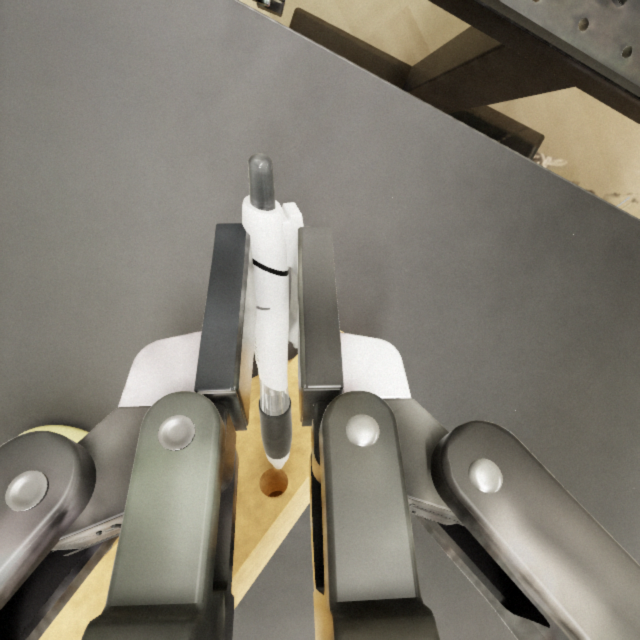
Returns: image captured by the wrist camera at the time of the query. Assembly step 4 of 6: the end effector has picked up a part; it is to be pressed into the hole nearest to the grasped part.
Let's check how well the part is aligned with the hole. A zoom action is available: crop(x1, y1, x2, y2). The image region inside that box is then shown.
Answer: crop(220, 430, 320, 530)
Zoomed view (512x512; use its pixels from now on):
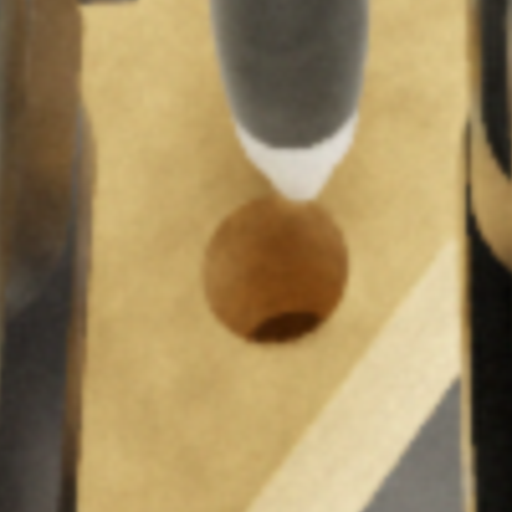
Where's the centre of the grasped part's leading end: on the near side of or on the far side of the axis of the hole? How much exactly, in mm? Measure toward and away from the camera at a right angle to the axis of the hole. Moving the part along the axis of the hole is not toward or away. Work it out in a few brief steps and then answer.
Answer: Leading end at (300, 179), hole at (275, 267)
Gap along the axis ≈ 0.8 mm
Pushed straight in, it lands at (301, 183)
Its miss has a component of 77.7 px to the far side
Scale that way ≈ 11.68 px/mm
Offset = 77.7 / 11.68 = 6.7 mm
Final answer: Far side, 6.7 mm
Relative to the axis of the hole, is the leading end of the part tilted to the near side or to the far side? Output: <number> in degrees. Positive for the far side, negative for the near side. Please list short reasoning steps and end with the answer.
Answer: If it were straight, the part would be seen about 23° from end-on
It's seen about 22° from end-on
Its back end leans 23 - 22 = 1° to the near side, so its leading end points to the far side
Final answer: 1
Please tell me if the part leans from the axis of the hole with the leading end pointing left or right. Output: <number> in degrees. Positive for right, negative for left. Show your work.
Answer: Leading end at (300, 179)
20 mm back along its center line: (294, 77)
If it were straight, that would be at (287, 74)
The difference has a component of 6.6 px right
At about 12.97 px/mm, that's 6.6 / 12.97 = 0.5 mm
Its back end leans asin(0.5 / 20) = 1° that way, so its leading end points left
Final answer: -1
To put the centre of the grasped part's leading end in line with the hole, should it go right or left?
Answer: Left
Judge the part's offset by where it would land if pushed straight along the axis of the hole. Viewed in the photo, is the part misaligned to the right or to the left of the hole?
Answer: Right
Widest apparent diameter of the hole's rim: 154 px
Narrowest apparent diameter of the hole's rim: 143 px
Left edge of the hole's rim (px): (201, 283)
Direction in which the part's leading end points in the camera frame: [-0.05, 0.67, 0.74]
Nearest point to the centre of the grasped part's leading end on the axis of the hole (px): (275, 264)
